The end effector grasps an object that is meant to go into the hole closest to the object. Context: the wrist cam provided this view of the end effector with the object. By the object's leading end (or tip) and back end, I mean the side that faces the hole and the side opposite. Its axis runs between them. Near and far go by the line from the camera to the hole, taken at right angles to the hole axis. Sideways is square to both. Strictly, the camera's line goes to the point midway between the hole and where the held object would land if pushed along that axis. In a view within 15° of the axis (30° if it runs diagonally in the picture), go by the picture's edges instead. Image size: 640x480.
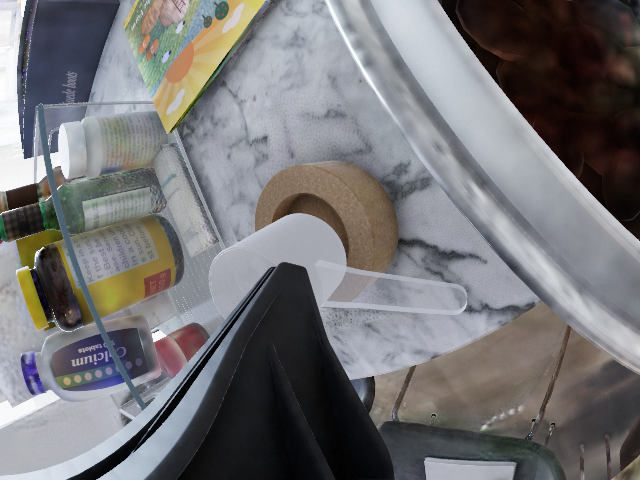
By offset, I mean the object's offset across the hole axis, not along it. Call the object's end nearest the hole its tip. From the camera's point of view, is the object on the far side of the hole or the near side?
The near side
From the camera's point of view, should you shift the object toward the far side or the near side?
The far side
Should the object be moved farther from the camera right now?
Yes
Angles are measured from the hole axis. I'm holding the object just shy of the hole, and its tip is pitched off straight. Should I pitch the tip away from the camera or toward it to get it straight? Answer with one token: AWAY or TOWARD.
TOWARD
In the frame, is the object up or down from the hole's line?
It's down from the line in the frame.
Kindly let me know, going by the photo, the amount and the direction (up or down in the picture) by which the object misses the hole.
Down, 7 mm
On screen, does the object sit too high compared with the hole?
No
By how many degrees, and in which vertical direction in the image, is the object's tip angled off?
7° up
